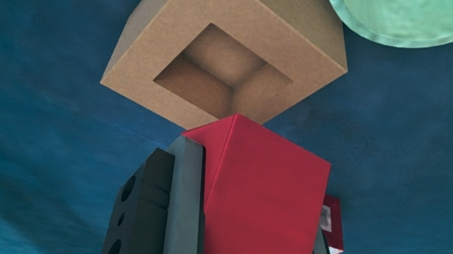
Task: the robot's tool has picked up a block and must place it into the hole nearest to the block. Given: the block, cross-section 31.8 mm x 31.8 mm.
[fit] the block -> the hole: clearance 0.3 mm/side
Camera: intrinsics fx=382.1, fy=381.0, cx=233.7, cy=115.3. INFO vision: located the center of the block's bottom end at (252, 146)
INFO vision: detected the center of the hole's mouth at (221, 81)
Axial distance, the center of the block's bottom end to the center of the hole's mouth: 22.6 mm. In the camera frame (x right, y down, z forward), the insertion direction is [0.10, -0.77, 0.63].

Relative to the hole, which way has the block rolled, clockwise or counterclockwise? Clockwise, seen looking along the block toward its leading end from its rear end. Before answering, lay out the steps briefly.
Across its leading end, its midline runs from (205, 122) to (293, 167)
Matched to the hole, that would run from (207, 122) to (291, 167)
So it's rolled about 3° counterclockwise
=> counterclockwise
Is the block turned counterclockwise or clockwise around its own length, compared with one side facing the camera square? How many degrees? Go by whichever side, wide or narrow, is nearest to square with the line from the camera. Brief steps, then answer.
Across its leading end, its midline runs from (205, 122) to (293, 167)
Square to the camera, that would run from (198, 130) to (306, 163)
So it's rolled about 30° clockwise
=> 30° clockwise
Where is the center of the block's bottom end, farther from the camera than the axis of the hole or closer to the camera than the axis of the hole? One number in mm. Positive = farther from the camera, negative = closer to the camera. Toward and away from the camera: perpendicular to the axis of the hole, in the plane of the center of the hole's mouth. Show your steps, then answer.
Leading end at (252, 146), hole at (221, 81)
Gap along the axis ≈ 22.6 mm
Pushed straight in, it lands at (257, 88)
Its miss has a component of 3.0 px farther from the camera
Scale that way ≈ 2.15 px/mm
Offset = 3.0 / 2.15 = 1.4 mm
=> 1.4
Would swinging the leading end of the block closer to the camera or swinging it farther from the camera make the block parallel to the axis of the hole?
farther
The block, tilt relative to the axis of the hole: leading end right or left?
right
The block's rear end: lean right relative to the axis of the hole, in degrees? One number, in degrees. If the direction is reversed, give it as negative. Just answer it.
-10
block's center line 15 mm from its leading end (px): (237, 197)
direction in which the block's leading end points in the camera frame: [0.29, -0.88, 0.37]
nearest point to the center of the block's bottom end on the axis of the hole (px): (211, 138)
